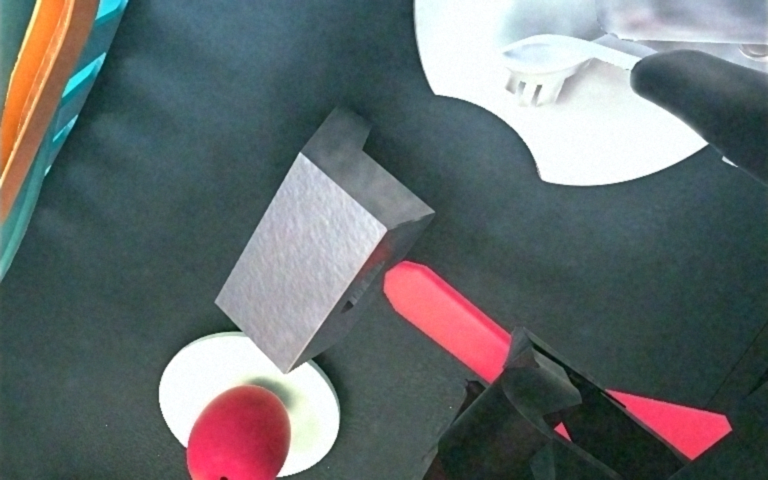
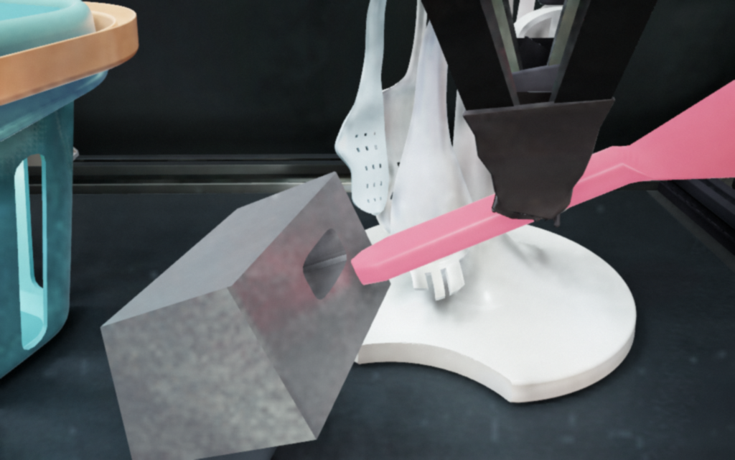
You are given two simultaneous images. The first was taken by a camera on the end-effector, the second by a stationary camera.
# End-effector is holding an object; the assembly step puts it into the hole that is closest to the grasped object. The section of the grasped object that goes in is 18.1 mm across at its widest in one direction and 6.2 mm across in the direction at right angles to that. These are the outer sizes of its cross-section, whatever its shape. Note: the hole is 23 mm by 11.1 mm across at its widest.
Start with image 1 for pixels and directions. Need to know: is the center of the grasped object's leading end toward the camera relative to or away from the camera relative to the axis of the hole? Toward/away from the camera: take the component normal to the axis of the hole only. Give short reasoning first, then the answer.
Image 1: leading end at [390, 270], hole at [362, 287]
Image 2: leading end at [357, 268], hole at [326, 262]
Let g be the gap along the axis, d the offset away from image 1's camera, and s the offset downward in image 1
s ≈ -10.5 mm
In image 1 it looks 3.0 mm out along the axis: 0.98 g + 0.22 d + 0.01 s = 3.0
In image 2 it looks 3.8 mm across the axis (down is positive): 0.99 d - 0.13 s = 3.8
Solving: g = 2.6 mm, d = 2.5 mm
Answer: away
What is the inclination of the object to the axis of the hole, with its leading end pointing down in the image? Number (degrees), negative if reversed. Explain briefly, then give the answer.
Leading end at [390, 270]
30 mm back along its center line: [460, 330]
If it were straight, that would be at [459, 332]
The difference has a component of 1.8 px up in the image
At about 3.18 px/mm, that's 1.8 / 3.18 = 0.6 mm
Its back end leans asin(0.6 / 30) = 1° that way, so its leading end points down in the image
Answer: 1
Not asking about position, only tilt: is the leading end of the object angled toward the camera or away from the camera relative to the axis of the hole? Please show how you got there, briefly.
If it were straight, the object would be seen about 78° from end-on
It's seen about 75° from end-on
Its back end leans 78 - 75 = 3° toward the camera, so its leading end points away from the camera
Answer: away
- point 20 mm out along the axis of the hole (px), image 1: [407, 329]
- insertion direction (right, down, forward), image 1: [-0.72, -0.64, 0.25]
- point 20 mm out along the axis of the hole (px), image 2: [397, 240]
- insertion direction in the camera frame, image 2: [-0.86, 0.28, 0.42]
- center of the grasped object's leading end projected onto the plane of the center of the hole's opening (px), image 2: [348, 271]
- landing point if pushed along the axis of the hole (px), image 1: [385, 265]
